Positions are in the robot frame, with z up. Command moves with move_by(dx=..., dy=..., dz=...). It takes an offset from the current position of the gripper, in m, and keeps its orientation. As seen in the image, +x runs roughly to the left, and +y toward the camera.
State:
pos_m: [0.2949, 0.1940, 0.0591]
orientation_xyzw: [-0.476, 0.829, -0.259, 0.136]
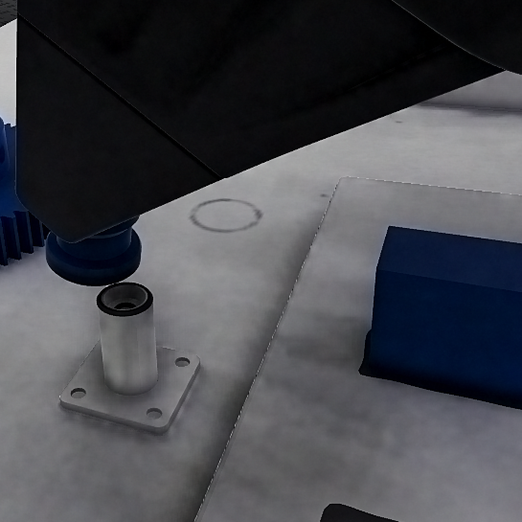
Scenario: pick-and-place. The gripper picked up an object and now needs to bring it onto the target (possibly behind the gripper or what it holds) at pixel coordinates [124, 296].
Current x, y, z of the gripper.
[0.2949, 0.1940, 0.0591]
